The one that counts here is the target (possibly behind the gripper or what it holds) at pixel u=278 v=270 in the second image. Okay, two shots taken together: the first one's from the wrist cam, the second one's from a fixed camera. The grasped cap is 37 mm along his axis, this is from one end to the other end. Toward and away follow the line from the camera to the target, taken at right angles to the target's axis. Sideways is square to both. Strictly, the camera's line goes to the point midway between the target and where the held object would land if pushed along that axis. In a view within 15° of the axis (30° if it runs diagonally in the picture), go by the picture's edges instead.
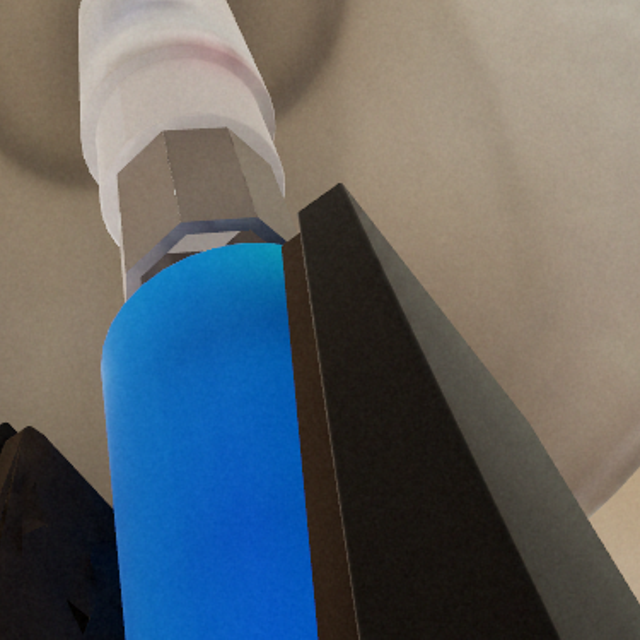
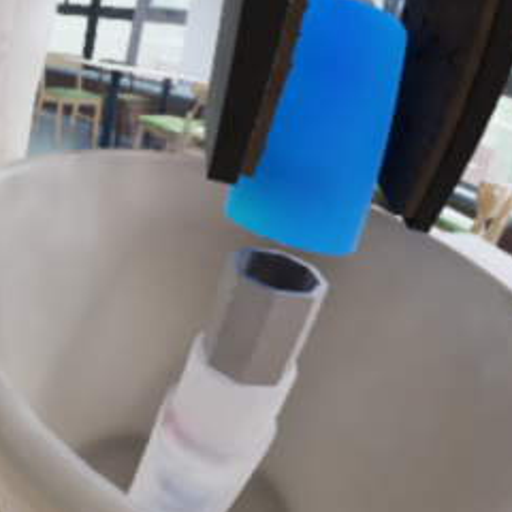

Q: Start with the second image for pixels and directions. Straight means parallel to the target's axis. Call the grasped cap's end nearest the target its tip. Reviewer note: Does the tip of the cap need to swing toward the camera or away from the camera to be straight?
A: The tip needs to swing 5° away from the camera.

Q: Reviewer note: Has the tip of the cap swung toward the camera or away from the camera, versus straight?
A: The tip has swung 5° toward the camera.
